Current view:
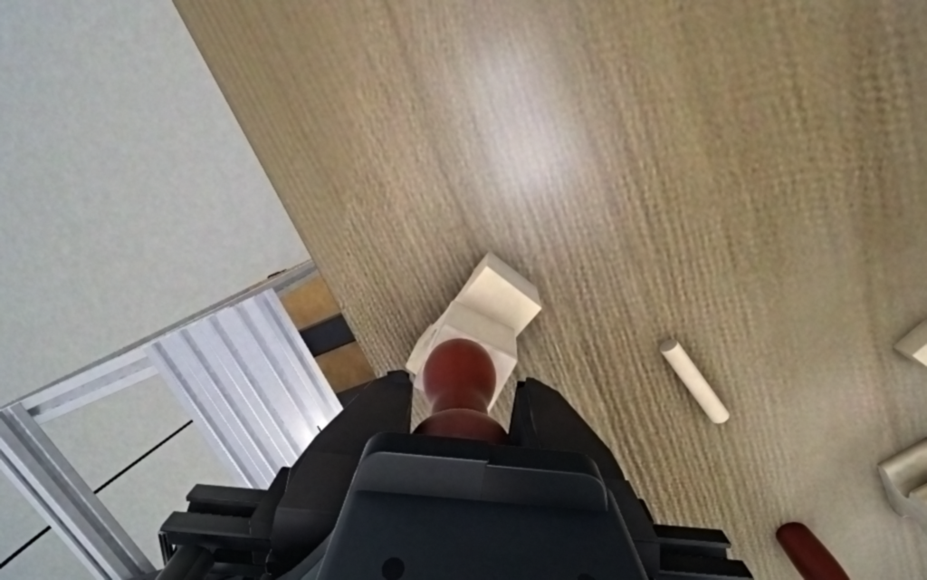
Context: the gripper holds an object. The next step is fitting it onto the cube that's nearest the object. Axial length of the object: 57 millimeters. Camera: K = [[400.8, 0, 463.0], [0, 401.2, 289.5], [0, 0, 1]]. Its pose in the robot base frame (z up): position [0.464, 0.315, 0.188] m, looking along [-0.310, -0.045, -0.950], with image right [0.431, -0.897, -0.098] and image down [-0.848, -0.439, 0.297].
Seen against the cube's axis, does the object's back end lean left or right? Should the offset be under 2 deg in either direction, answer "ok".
Right
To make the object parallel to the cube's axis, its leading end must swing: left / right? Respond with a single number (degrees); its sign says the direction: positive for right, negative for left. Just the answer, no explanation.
6.2
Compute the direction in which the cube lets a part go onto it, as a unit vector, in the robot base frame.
[0.00, 0.00, -1.00]
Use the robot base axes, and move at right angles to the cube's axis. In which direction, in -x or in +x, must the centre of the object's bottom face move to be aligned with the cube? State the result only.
-x
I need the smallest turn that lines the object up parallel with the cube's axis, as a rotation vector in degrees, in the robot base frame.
[-6, -2, 0]
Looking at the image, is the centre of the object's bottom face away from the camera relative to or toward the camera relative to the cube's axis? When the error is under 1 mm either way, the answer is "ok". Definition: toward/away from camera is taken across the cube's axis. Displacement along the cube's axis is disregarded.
Toward
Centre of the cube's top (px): (464, 374)
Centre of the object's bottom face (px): (459, 368)
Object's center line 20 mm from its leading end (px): (459, 400)
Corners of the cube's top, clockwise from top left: (443, 323), (520, 361), (484, 422), (411, 387)
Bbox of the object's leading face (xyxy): [425, 337, 493, 397]
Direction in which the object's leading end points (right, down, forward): [-0.01, -0.31, 0.95]
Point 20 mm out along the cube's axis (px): (458, 406)
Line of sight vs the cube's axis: 29.8 deg
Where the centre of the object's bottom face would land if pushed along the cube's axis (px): (460, 363)
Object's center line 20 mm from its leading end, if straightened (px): (452, 399)
